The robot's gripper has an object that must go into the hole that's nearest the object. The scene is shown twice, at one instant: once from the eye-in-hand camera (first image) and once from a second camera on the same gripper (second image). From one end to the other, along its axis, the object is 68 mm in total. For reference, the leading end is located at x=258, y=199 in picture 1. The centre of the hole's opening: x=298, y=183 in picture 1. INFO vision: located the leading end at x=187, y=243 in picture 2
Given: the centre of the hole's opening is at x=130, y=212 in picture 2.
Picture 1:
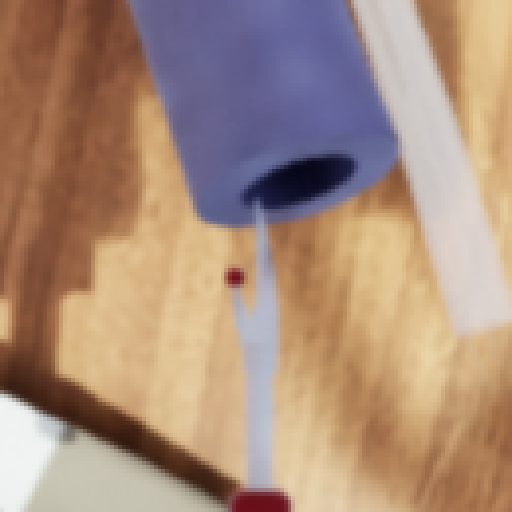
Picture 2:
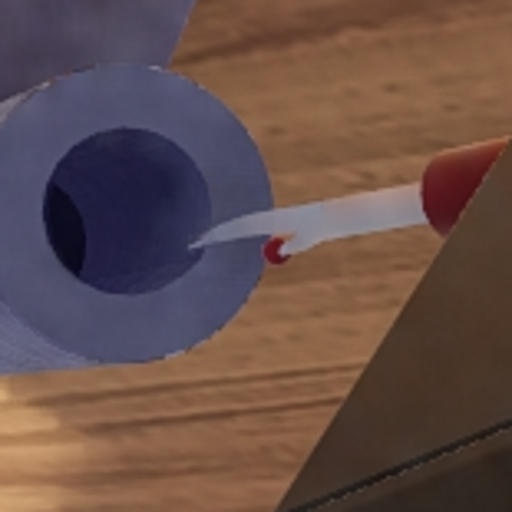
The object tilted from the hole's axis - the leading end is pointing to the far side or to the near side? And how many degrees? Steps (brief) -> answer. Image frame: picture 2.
If it were straight, the object would be seen about 17° from end-on
It's seen about 35° from end-on
Its tail end leans 35 - 17 = 18° to the far side, so its leading end points to the near side
Answer: Near side, 18 deg

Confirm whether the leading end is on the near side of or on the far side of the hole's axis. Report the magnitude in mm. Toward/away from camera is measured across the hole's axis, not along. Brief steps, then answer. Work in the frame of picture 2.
Picture 2: leading end at x=187, y=243, hole at x=130, y=212
Picture 1: leading end at x=258, y=199, hole at x=298, y=183
Let g be the gap along the axis, d the offset away from picture 2's camera, and s the offset downward in picture 2
s ≈ 3.1 mm
In picture 2 it looks 3.1 mm out along the axis: 0.28 g + 0.96 d - 0.03 s = 3.1
In picture 1 it looks 0.3 mm out along the axis: 0.94 g + 0.17 d - 0.3 s = 0.3
Solving: g = 0.7 mm, d = 3.1 mm
Answer: Far side, 3.1 mm
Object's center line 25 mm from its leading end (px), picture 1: x=261, y=462
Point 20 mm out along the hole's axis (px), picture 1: x=362, y=378
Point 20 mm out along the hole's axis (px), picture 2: x=219, y=188
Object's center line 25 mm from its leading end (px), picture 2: x=418, y=201
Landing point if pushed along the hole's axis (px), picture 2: x=183, y=244
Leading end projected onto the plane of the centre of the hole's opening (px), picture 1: x=255, y=193
